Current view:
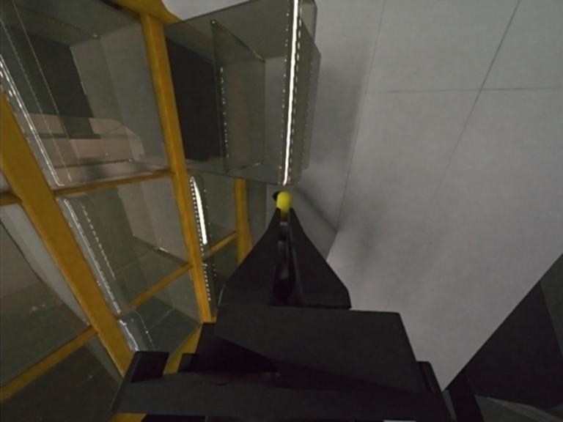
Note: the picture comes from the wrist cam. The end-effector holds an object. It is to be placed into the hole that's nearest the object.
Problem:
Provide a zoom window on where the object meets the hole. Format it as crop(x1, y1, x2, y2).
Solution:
crop(230, 160, 330, 260)
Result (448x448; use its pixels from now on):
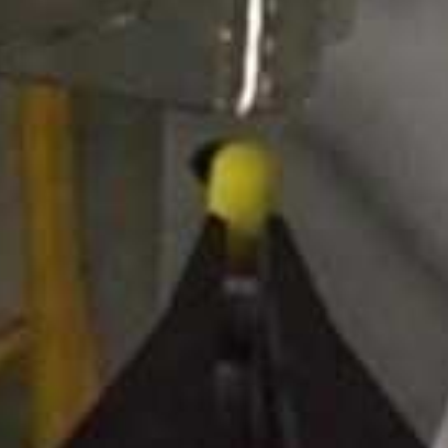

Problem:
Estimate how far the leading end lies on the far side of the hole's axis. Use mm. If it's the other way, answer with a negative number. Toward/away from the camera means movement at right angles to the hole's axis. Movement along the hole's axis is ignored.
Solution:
+3

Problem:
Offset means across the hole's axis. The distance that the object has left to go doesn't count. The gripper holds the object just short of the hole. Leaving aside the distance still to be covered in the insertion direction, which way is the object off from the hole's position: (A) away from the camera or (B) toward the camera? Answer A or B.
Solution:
A

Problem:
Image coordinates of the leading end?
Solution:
[239, 254]

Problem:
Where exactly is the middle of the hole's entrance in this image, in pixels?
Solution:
[236, 327]

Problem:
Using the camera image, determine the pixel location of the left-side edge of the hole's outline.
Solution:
[197, 324]

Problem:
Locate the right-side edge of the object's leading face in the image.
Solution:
[275, 256]

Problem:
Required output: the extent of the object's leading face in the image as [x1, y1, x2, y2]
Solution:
[204, 228, 275, 280]

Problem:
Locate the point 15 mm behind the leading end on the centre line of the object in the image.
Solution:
[243, 193]

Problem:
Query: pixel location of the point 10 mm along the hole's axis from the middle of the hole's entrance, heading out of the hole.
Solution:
[239, 294]

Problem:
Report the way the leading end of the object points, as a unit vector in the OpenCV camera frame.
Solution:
[-0.03, 0.71, 0.70]

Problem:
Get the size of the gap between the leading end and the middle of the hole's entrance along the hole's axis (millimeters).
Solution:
18

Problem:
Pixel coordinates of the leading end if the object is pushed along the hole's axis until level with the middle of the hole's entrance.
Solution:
[235, 315]

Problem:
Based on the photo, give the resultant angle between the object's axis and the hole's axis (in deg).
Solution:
1
